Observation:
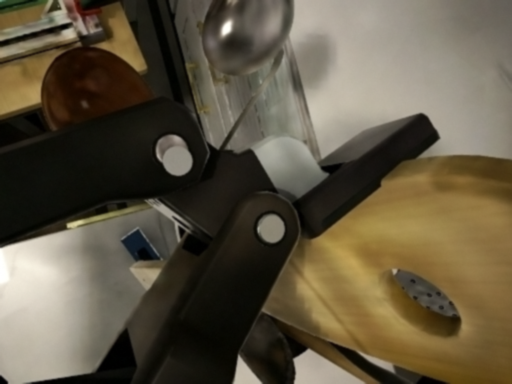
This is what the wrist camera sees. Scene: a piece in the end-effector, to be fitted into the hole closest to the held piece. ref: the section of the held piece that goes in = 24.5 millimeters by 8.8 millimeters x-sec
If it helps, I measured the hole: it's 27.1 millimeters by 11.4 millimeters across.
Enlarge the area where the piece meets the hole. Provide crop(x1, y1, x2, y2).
crop(90, 220, 190, 320)
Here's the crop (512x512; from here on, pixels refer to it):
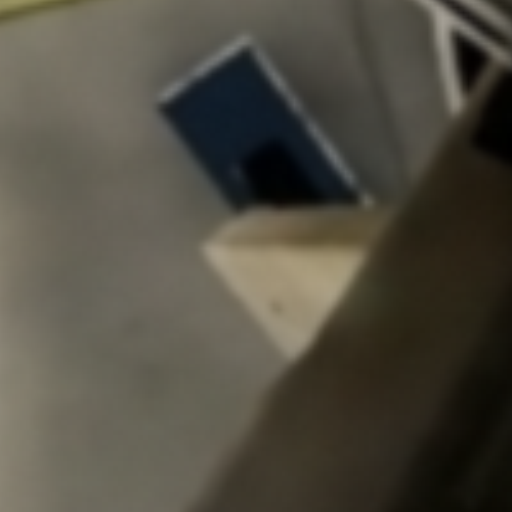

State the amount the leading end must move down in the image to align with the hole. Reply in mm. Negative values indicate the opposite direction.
1.0

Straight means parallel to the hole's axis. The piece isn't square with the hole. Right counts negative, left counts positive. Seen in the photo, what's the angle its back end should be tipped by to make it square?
13°

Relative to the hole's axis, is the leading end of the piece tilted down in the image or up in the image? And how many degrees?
down, 8°

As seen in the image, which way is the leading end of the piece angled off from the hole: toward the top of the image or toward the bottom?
bottom

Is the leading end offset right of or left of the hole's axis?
left

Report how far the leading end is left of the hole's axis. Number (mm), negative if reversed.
5.4

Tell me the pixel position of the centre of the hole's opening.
x=292, y=203

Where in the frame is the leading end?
x=268, y=288

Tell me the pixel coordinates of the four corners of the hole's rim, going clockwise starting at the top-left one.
x=230, y=168, x=277, y=134, x=353, y=238, x=307, y=271

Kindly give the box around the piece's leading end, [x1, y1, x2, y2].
[200, 213, 335, 363]

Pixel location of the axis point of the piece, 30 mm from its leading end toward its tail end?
x=321, y=287

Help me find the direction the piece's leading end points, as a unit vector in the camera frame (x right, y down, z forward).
[-0.49, 0.18, 0.85]

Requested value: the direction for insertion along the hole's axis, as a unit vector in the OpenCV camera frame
[-0.28, 0.05, 0.96]

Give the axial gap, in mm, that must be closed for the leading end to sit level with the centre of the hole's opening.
Can't tell exactly from nearly end-on: about 114 to 160 mm. A look from the side would help.

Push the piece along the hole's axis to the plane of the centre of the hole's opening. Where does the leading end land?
x=265, y=199

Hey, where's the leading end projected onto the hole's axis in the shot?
x=305, y=293
